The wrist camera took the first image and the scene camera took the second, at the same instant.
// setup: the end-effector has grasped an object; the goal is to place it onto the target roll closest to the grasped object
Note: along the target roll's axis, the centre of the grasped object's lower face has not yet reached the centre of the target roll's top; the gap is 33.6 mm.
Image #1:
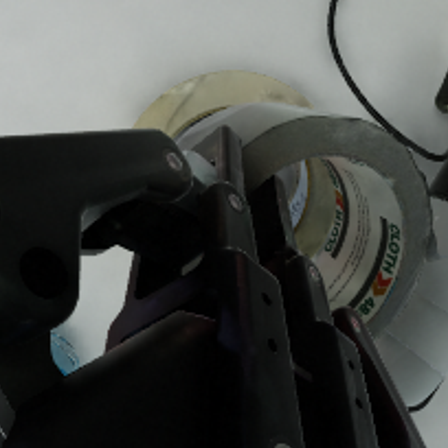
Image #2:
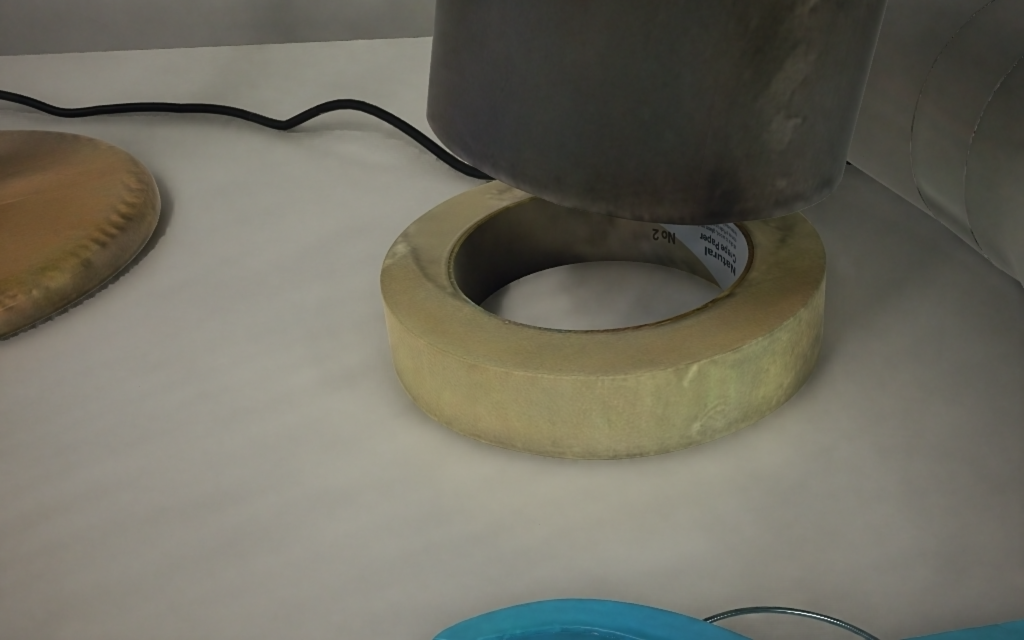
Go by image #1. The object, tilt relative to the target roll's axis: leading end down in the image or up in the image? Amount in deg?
up, 8°
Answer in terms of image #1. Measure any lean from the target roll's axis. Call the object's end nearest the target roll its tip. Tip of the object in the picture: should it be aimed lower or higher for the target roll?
lower
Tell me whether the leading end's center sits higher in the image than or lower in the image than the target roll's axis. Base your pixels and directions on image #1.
lower
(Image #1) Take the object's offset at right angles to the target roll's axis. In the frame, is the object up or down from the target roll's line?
It's down from the line in the frame.
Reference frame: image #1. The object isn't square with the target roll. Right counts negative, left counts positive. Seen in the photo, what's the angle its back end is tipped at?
-7°
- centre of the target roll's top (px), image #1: (234, 187)
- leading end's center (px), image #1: (258, 221)
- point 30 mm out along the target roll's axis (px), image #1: (250, 196)
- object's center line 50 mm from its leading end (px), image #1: (317, 267)
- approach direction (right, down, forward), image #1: [-0.18, 0.00, 0.98]
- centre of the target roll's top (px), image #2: (598, 251)
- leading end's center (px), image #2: (634, 136)
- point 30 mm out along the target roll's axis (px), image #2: (592, 146)
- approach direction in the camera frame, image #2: [0.08, 0.86, 0.51]
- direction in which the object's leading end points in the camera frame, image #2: [-0.11, 0.87, 0.49]
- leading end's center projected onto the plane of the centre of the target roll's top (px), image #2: (638, 256)
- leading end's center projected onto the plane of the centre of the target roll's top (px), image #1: (239, 208)
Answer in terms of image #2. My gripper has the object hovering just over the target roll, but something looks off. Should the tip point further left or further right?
Further right.
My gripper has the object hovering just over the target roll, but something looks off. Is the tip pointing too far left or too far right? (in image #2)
Too far left.
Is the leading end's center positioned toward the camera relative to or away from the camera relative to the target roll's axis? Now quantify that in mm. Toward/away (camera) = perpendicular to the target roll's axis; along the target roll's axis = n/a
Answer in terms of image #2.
toward, 3.6 mm
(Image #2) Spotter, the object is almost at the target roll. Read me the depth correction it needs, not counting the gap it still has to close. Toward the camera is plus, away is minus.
-3.6 mm
